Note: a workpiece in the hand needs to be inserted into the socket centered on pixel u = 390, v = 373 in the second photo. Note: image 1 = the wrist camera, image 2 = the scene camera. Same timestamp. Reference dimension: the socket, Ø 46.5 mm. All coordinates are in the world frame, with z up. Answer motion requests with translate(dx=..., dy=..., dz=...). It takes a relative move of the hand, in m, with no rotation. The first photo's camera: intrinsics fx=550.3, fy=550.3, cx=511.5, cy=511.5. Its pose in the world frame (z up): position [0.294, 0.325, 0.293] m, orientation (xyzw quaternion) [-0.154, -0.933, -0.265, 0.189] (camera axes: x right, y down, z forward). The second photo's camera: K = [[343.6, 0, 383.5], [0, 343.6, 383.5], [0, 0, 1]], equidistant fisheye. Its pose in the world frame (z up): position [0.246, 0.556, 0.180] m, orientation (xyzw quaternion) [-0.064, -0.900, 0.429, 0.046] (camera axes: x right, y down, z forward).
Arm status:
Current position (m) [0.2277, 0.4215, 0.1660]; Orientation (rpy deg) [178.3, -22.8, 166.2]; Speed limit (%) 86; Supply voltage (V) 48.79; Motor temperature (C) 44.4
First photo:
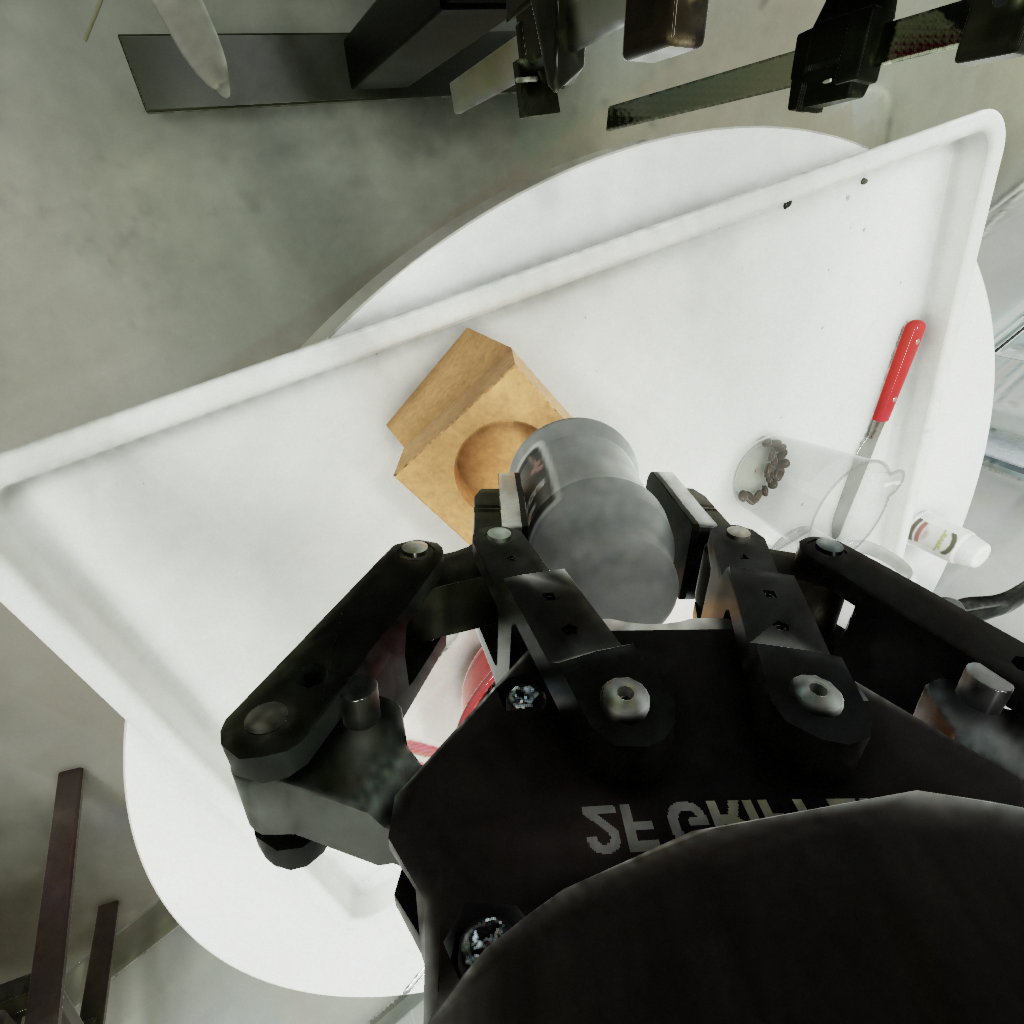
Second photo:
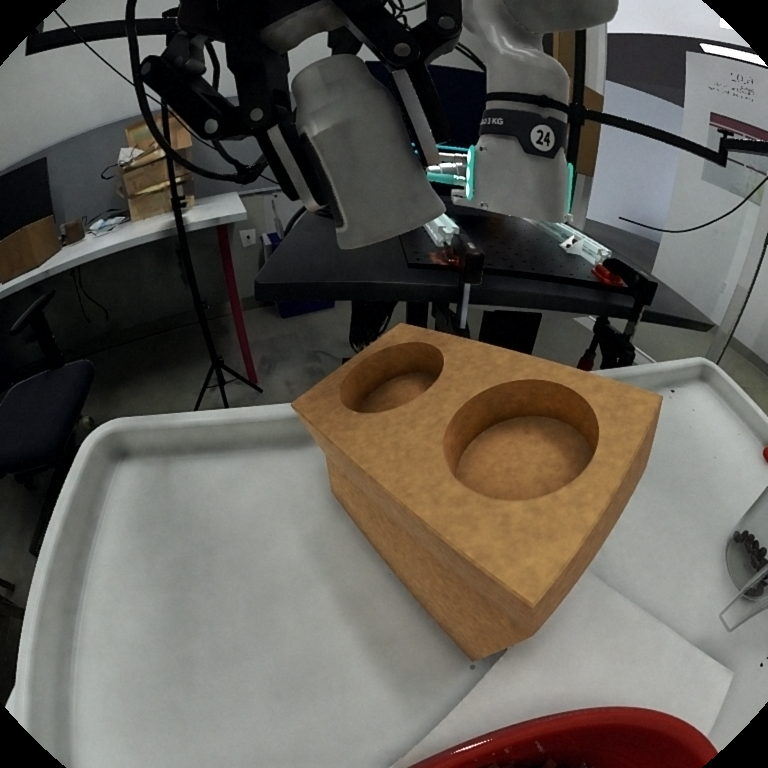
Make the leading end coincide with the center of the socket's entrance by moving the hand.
translate(dx=0.0025, dy=0.0206, dz=-0.0559)
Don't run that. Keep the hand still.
translate(dx=0.0000, dy=0.0000, dz=0.0000)
